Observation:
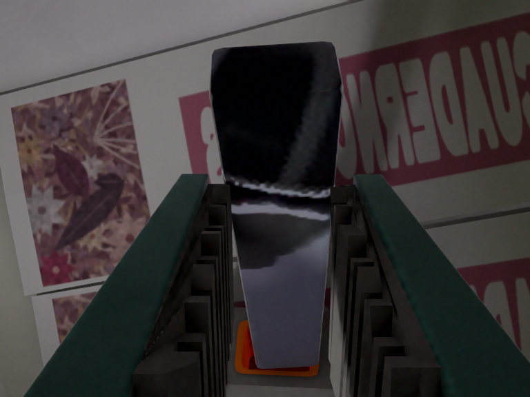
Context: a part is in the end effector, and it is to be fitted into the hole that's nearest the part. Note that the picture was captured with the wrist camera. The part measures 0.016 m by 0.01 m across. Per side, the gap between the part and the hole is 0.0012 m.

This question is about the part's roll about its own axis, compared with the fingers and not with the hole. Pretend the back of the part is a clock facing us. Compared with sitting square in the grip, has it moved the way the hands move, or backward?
It has moved backward, 3°.
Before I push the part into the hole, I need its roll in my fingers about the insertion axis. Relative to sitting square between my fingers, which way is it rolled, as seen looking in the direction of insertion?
Counterclockwise
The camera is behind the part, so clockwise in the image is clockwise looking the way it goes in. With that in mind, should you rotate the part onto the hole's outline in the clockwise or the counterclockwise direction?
Rotate it in the clockwise direction.
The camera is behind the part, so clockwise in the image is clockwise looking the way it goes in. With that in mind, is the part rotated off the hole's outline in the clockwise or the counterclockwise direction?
It's rotated off in the counterclockwise direction.
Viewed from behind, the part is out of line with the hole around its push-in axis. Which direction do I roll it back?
Clockwise
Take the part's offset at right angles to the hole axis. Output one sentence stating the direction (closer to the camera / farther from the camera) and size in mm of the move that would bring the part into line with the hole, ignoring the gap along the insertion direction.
Move it 2 mm farther from the camera.
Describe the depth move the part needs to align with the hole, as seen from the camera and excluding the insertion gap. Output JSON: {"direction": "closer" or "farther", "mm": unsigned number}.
{"direction": "farther", "mm": 2}
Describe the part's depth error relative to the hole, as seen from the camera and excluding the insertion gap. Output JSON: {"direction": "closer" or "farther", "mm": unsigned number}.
{"direction": "closer", "mm": 2}
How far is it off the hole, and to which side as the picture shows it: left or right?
2 mm to the right
